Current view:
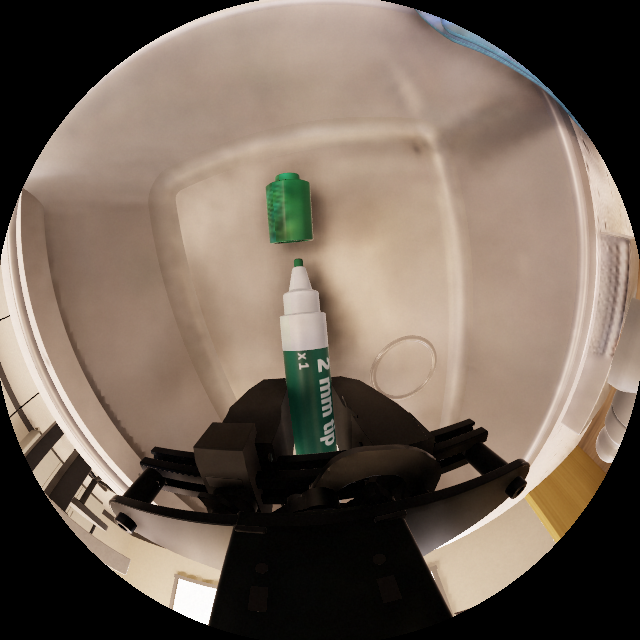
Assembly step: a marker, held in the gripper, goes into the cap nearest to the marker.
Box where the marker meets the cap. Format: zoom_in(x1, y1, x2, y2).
zoom_in(230, 220, 350, 340)
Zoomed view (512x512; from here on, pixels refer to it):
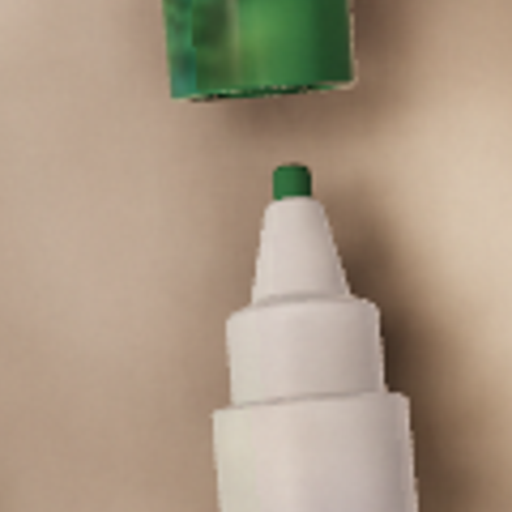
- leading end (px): [290, 167]
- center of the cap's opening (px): [263, 93]
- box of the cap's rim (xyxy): [186, 85, 340, 101]
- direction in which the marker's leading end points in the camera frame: [-0.09, -1.00, 0.03]
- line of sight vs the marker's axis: 72.6 deg
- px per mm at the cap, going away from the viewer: 0.5
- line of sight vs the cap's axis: 87.3 deg
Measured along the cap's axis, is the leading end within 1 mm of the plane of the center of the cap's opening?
no
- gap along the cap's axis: 7 mm
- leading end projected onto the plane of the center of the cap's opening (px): [284, 91]
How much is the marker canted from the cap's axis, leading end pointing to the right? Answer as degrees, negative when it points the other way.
0.7
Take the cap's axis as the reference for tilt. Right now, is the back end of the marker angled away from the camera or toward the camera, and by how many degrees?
Toward the camera, 19.3 degrees
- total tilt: 19.3 deg
